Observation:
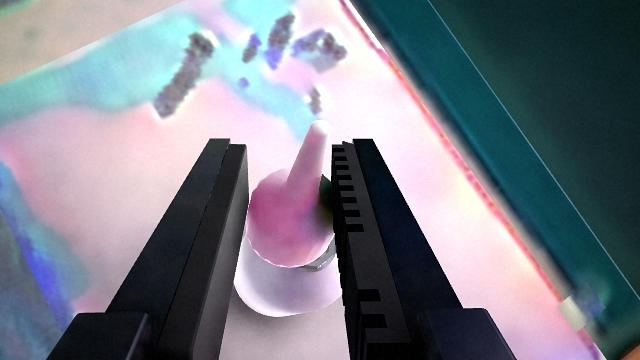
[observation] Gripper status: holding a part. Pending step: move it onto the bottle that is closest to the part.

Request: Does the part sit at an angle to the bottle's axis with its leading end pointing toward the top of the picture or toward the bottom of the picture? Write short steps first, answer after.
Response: Leading end at (288, 227)
30 mm back along its center line: (312, 144)
If it were straight, that would be at (302, 184)
The difference has a component of 42.2 px toward the top of the picture
At about 6.76 px/mm, that's 42.2 / 6.76 = 6.2 mm
Its upper end leans asin(6.2 / 30) = 12° that way, so its leading end points toward the bottom of the picture
Answer: down
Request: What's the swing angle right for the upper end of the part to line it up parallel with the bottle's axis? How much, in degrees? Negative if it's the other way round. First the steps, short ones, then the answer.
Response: Leading end at (288, 227)
30 mm back along its center line: (312, 144)
If it were straight, that would be at (302, 184)
The difference has a component of 10.2 px right
At about 7.08 px/mm, that's 10.2 / 7.08 = 1.4 mm
Its upper end leans asin(1.4 / 30) = 3° that way, so its leading end points left
Answer: -3
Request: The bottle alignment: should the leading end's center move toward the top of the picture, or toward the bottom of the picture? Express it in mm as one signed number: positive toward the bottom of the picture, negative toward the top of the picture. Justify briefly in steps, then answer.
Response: Leading end at (288, 227), bottle at (311, 242)
Gap along the axis ≈ 34.4 mm
Pushed straight on, it lands at (280, 255)
Its miss has a component of 13.5 px toward the bottom of the picture
Scale that way ≈ 3.94 px/mm
Offset = 13.5 / 3.94 = 3.4 mm
Answer: -3.4
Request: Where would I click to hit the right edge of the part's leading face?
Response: (331, 229)
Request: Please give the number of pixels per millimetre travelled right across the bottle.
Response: 3.9
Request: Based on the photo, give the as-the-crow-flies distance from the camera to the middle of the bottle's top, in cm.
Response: 13.9 cm
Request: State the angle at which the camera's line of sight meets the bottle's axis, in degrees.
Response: 12°
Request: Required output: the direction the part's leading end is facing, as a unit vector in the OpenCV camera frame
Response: [-0.16, 0.47, 0.87]
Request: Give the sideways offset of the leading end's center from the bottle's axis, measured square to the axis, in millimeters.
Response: 8.6 mm
